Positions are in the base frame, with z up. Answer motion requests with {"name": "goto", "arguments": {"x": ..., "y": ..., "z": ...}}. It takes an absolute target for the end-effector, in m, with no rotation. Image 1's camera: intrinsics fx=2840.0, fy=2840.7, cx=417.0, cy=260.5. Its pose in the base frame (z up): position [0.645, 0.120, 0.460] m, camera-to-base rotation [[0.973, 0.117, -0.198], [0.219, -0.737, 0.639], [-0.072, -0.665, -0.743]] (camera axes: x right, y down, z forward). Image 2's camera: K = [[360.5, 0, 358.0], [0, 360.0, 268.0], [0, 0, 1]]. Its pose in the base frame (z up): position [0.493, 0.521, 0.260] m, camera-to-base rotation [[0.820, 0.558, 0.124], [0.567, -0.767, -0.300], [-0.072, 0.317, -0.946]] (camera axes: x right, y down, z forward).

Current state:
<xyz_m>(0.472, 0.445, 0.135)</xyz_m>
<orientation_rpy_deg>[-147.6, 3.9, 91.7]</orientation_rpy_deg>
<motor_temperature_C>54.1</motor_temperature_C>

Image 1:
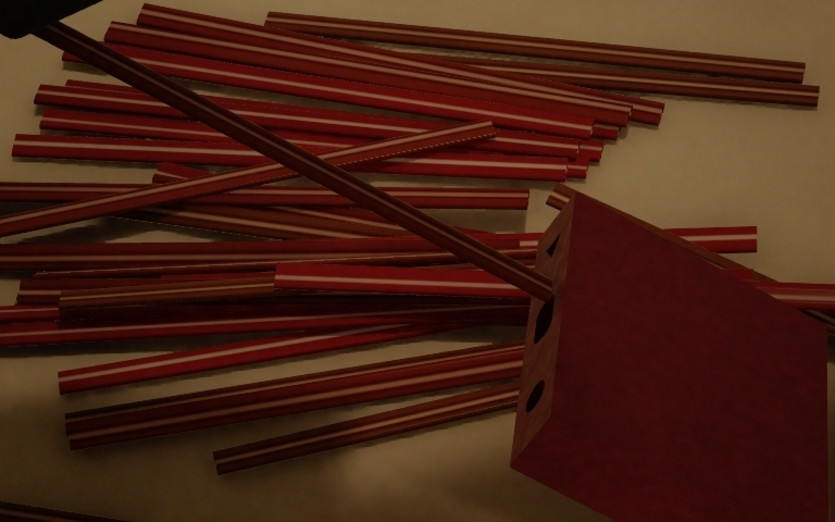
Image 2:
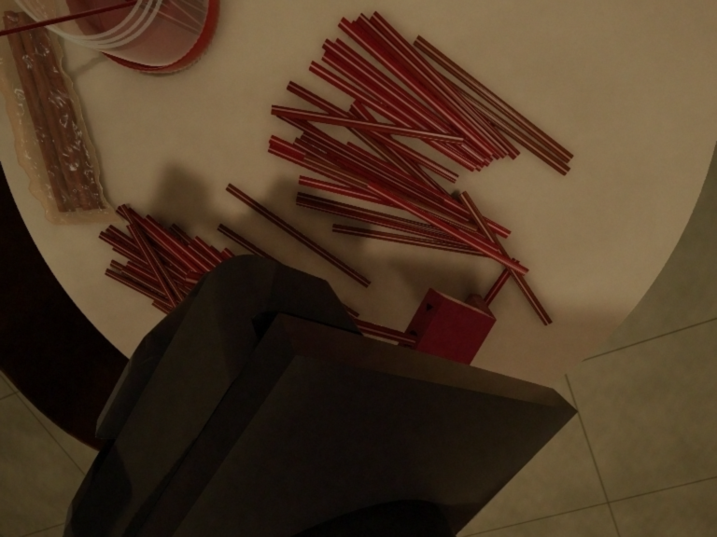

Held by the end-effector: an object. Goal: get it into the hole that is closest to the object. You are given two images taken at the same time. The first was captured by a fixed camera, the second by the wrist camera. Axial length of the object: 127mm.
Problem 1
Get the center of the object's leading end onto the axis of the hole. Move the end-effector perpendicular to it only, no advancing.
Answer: {"name": "goto", "arguments": {"x": 0.470, "y": 0.442, "z": 0.131}}
